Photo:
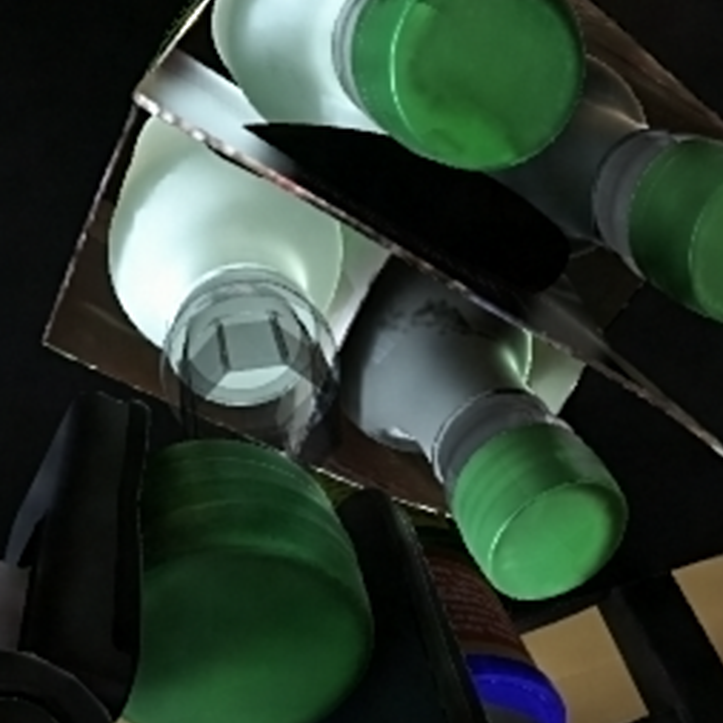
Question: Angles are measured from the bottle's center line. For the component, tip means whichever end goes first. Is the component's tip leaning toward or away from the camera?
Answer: It's leaning away from the camera.
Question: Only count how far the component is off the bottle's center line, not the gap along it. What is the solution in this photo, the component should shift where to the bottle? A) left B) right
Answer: B
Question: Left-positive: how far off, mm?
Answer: 8 mm
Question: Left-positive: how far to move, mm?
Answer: -8 mm
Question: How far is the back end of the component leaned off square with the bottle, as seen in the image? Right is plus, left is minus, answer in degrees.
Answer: 3°
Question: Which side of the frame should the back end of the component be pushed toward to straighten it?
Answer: Left
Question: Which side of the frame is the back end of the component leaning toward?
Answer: Right
